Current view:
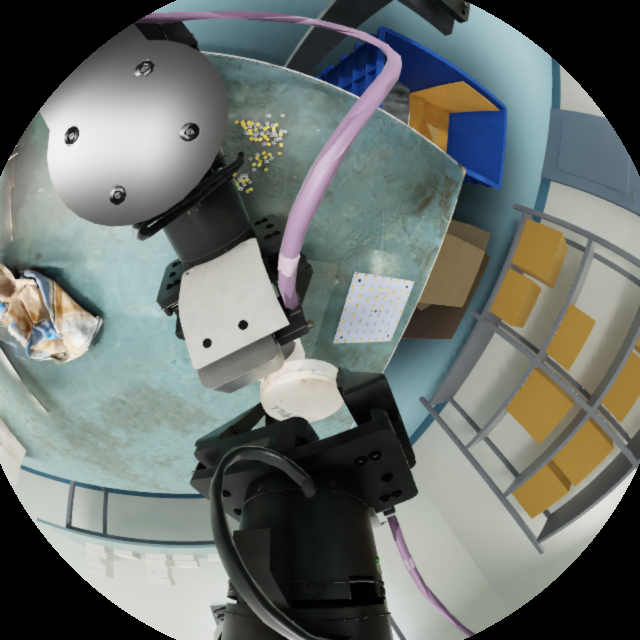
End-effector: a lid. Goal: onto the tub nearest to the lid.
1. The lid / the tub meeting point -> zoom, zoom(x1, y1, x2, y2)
zoom(220, 280, 370, 430)
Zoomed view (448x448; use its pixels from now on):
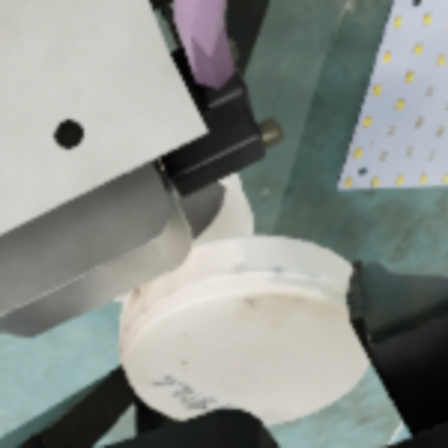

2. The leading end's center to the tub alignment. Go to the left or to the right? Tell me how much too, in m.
left, 0.012 m

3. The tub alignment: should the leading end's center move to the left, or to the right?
left

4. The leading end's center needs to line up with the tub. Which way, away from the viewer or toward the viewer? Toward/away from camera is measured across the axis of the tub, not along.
away

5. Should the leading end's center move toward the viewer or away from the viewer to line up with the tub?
away

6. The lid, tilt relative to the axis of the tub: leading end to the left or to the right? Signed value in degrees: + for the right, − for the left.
12.7

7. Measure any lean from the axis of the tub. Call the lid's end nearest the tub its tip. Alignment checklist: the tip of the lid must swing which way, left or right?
left

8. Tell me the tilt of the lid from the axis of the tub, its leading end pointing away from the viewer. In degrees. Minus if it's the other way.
-2.1

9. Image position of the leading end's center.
(245, 318)

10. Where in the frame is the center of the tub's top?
(167, 242)

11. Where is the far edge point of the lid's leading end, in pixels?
(268, 380)

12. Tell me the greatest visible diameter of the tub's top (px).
179 px

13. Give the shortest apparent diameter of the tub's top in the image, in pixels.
133 px

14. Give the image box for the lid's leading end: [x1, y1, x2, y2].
[120, 232, 366, 384]

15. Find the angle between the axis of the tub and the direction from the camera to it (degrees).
42.4 degrees

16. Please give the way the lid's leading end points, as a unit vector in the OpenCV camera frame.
[-0.15, -0.60, 0.79]

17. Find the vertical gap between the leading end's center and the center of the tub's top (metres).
0.039 m

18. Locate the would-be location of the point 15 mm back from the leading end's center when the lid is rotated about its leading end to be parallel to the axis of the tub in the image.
(264, 362)

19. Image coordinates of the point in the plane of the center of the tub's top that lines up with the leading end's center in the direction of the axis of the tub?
(204, 223)

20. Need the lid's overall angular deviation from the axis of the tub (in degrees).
12.9 degrees
